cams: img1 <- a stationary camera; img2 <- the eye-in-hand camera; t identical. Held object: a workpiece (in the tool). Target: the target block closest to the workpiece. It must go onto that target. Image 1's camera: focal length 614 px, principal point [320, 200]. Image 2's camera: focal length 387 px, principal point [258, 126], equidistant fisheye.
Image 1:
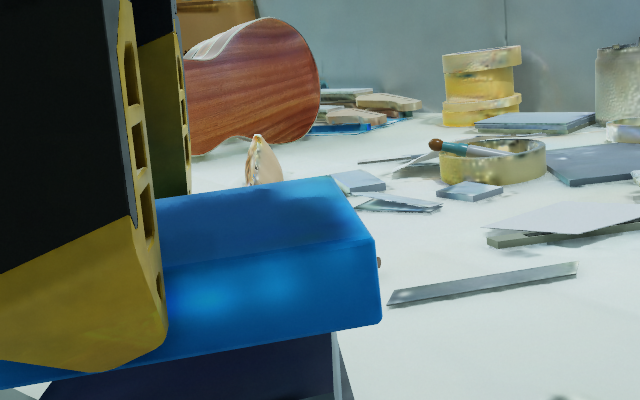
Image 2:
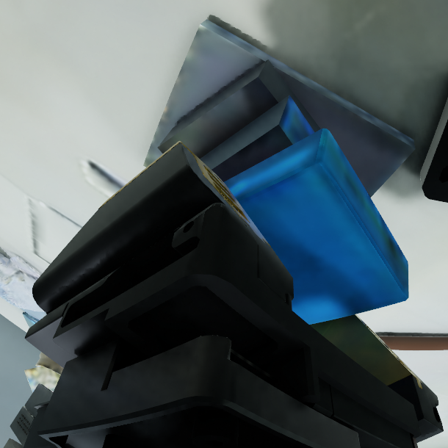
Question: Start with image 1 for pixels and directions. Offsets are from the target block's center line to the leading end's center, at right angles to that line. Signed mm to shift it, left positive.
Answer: -7.1 mm
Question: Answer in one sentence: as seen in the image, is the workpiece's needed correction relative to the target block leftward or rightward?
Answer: Its needed correction is rightward.
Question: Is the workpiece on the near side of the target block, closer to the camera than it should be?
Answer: No
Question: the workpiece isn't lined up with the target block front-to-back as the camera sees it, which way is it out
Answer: back, away from the camera
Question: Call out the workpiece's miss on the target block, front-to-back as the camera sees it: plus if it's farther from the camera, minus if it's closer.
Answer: +2.7 mm
